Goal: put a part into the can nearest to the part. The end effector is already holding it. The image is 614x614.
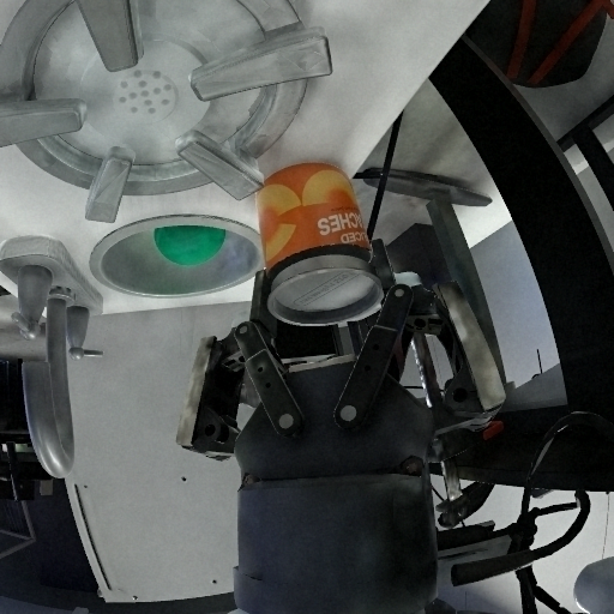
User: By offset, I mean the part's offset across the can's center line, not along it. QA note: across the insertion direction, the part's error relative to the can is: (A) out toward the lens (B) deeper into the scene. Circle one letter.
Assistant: A

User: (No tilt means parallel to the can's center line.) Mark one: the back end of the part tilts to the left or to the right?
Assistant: left

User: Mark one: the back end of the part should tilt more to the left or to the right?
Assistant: right

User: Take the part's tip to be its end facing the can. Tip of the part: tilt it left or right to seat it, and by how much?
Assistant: Left by 3°

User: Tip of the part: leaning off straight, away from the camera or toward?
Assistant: Away

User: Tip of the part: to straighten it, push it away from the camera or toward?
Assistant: Toward
